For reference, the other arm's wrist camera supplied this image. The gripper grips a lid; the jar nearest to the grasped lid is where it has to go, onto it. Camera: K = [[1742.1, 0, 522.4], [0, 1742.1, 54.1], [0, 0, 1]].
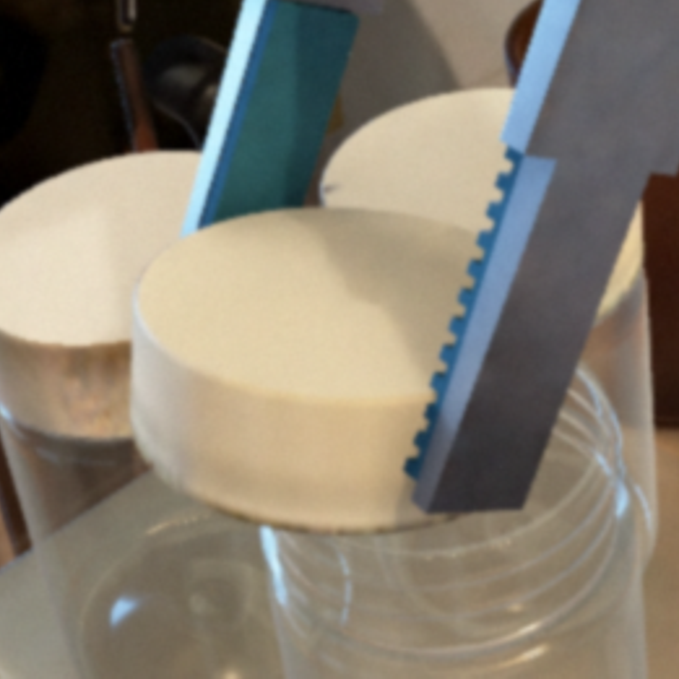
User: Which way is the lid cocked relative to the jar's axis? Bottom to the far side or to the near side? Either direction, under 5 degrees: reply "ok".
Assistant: Near side

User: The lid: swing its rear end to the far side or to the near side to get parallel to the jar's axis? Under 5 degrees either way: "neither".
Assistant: Near side

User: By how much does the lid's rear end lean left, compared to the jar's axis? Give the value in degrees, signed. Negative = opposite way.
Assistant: -11
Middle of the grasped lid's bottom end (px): (341, 415)
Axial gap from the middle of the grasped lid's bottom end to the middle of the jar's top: 14 mm
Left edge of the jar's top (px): (260, 458)
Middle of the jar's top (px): (437, 428)

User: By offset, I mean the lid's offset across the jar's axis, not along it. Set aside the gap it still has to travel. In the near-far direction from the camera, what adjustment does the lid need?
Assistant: Move it farther from the camera.

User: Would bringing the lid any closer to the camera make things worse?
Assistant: Yes
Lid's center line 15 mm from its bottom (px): (346, 325)
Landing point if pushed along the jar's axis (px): (352, 484)
